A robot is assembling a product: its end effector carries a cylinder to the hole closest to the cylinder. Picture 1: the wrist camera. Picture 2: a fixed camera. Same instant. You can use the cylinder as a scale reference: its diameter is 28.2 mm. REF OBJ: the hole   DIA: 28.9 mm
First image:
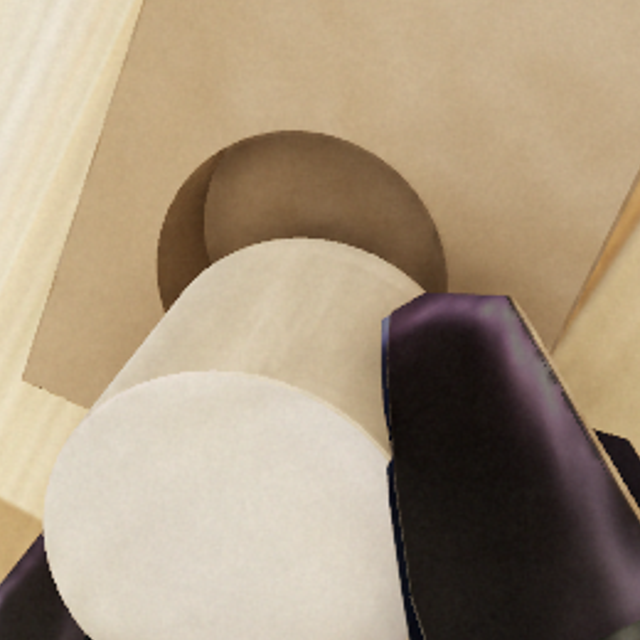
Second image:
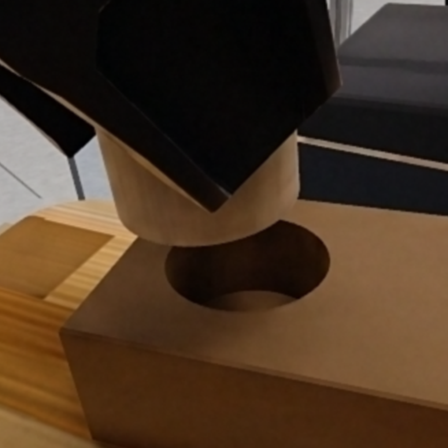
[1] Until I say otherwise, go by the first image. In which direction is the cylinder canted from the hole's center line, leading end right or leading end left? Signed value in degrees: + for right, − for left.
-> 0
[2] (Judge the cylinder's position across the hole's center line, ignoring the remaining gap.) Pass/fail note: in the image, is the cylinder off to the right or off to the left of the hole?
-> Off to the right
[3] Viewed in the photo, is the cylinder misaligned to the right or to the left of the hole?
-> Right
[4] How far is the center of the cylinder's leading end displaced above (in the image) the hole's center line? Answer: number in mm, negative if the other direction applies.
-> -5.5
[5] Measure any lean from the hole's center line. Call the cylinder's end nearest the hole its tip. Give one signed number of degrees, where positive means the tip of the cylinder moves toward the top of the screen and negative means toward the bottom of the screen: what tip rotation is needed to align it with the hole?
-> -3
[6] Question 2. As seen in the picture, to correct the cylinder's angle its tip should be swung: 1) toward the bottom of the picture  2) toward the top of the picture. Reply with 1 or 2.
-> 1
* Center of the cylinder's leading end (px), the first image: [311, 388]
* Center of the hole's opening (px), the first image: [299, 279]
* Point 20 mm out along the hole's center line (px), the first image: [252, 345]
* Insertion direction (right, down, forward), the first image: [0.16, -0.38, 0.91]
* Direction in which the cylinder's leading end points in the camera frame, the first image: [0.15, -0.43, 0.89]
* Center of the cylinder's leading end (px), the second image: [208, 196]
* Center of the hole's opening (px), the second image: [246, 259]
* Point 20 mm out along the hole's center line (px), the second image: [240, 153]
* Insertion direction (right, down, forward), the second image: [0.06, 0.78, 0.62]
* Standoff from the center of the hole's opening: 15.1 mm
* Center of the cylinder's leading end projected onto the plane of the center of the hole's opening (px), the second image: [216, 275]
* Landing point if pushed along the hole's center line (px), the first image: [341, 335]
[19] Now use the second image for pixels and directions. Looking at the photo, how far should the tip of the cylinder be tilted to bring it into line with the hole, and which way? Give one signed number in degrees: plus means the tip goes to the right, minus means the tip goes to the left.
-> -3°
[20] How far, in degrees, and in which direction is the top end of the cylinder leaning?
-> 3° to the left
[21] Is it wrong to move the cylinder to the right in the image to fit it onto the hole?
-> No
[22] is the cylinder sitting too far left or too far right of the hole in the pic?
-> too far left
